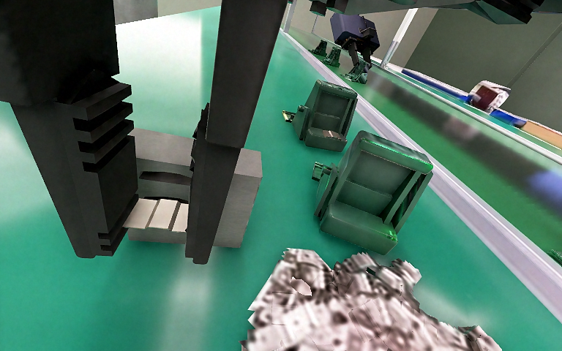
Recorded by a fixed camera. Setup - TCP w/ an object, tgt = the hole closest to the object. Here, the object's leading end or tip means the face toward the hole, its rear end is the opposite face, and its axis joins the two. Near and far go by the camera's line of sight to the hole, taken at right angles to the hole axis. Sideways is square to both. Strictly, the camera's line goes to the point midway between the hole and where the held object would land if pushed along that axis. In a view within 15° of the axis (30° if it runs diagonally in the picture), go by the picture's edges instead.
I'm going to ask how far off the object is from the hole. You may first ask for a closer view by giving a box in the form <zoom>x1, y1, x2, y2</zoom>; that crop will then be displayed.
<zoom>110, 150, 240, 280</zoom>
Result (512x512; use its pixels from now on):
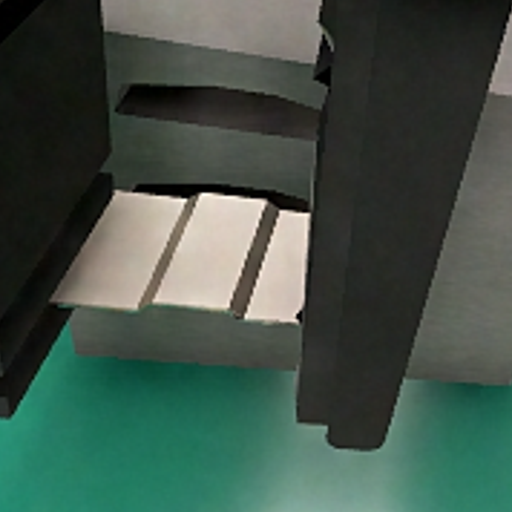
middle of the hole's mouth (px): [234, 109]
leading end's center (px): [224, 208]
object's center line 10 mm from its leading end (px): [180, 316]
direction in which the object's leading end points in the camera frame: [-0.11, -0.63, 0.77]
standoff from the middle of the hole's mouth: 12 mm
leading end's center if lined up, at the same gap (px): [189, 208]
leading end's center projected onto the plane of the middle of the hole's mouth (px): [264, 110]
